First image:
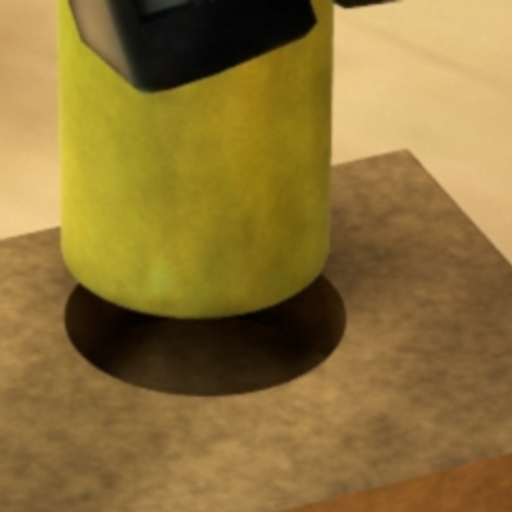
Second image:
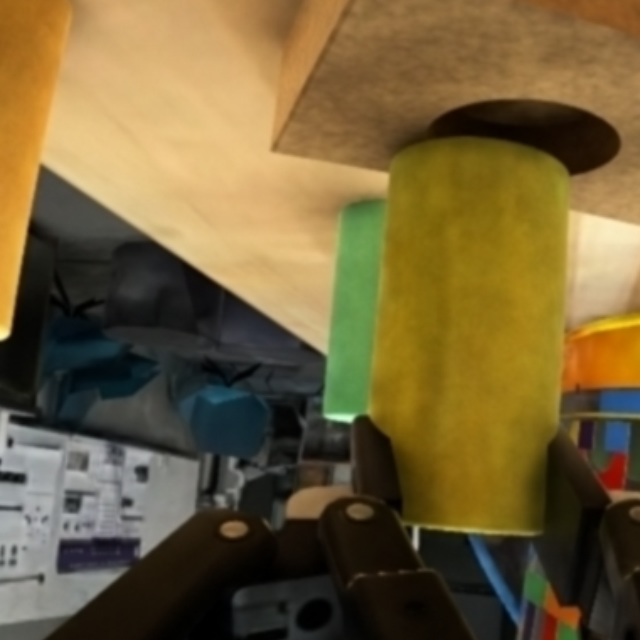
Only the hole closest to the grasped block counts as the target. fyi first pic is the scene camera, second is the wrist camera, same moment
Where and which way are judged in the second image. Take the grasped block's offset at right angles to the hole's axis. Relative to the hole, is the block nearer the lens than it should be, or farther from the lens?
Farther

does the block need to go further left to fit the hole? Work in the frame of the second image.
no

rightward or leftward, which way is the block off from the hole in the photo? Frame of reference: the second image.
leftward
